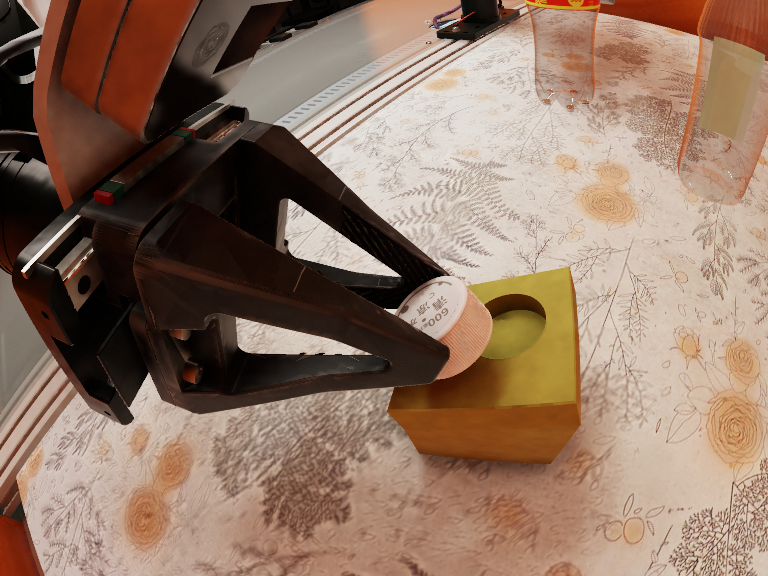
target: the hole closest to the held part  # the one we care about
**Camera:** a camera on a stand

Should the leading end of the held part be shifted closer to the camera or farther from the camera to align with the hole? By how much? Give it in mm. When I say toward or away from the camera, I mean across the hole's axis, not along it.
Farther, 9 mm
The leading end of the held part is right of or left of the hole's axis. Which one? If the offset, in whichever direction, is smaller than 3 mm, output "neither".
Left
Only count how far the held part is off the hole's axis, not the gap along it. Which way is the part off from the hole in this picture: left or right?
left
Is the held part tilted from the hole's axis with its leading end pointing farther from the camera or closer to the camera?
Closer
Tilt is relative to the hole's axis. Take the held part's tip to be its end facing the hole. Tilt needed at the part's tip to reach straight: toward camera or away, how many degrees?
Away, 3°
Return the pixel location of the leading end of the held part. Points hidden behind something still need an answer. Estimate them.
[452, 339]
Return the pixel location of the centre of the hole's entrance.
[505, 324]
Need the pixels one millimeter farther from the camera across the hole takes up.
2.0
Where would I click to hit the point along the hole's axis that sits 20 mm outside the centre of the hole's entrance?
[487, 284]
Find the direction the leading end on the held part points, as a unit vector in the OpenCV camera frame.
[0.63, 0.63, 0.45]
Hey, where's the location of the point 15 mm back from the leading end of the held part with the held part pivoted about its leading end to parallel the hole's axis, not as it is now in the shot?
[433, 307]
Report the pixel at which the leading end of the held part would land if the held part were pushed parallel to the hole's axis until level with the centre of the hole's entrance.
[467, 364]
